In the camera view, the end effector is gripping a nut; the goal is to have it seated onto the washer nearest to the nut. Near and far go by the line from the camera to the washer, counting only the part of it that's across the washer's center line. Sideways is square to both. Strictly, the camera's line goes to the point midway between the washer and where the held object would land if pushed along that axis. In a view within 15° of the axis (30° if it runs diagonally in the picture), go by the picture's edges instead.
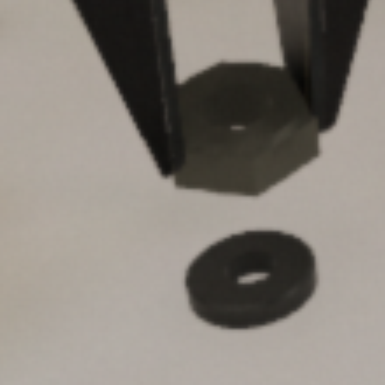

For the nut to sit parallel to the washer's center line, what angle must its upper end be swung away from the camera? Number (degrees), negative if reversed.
7
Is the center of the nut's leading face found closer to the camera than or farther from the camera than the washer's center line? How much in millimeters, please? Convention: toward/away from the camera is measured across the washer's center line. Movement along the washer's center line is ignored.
Farther, 2.9 mm
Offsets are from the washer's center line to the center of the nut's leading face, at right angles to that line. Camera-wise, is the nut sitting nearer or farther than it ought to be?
farther
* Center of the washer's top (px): (250, 266)
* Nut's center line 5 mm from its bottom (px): (237, 113)
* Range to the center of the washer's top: 16.5 cm
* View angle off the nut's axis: 49°
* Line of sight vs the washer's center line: 52°
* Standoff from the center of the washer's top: 12.4 mm
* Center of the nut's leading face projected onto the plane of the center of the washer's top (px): (257, 248)
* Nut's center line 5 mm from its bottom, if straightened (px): (235, 110)
